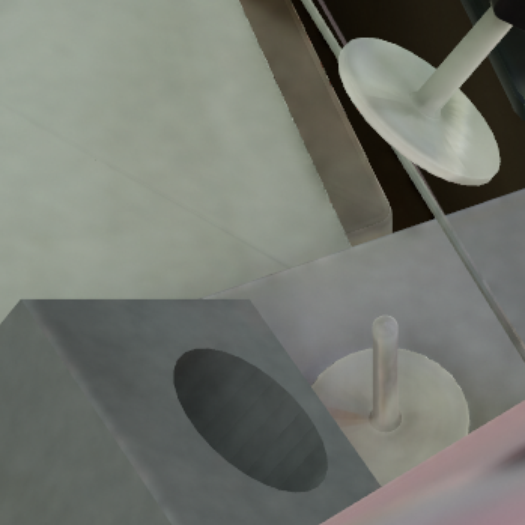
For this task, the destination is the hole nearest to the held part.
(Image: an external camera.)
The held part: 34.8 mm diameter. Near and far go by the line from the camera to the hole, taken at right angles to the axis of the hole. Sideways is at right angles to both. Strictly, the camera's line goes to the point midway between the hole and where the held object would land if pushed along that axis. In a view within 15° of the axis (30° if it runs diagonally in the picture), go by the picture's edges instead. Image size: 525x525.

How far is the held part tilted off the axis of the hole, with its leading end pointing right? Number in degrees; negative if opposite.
0.3

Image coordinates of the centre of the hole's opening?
[251, 419]

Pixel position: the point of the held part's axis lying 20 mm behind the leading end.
[485, 35]

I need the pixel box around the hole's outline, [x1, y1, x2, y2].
[173, 348, 327, 492]

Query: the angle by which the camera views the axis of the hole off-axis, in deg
60.8 degrees

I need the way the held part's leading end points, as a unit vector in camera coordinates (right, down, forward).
[-0.60, 0.65, 0.46]

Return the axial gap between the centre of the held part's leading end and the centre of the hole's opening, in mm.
69.0 mm

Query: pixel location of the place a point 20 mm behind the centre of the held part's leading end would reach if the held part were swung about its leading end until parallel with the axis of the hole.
[485, 35]

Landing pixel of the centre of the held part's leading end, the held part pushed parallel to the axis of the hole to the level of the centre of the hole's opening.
[191, 371]

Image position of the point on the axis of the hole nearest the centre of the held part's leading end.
[478, 166]
